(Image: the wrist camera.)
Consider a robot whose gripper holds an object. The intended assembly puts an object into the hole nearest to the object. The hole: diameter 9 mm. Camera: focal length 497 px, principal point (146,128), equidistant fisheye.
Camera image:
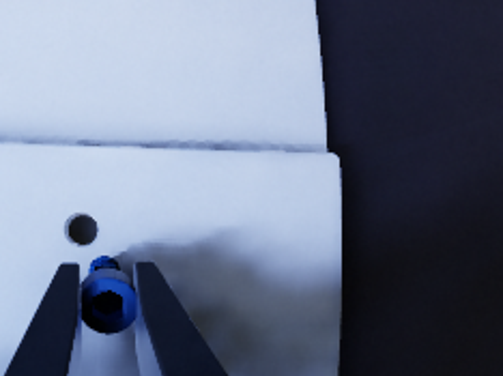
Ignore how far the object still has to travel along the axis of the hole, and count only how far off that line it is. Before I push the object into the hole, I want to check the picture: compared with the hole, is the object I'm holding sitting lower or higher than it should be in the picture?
lower
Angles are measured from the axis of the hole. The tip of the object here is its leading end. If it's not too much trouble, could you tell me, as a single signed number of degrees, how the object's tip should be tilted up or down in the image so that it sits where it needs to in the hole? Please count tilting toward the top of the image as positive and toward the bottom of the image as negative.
-12°
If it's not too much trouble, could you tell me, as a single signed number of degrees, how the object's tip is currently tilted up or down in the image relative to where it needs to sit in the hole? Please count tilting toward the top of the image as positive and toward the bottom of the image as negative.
+12°
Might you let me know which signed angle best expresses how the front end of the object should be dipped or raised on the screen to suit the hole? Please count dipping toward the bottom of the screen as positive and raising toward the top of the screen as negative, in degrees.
+12°
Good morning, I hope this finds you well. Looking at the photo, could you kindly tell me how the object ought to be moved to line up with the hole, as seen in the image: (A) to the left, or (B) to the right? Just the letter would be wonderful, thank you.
A
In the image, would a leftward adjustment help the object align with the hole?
Yes
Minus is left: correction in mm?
-6.2 mm
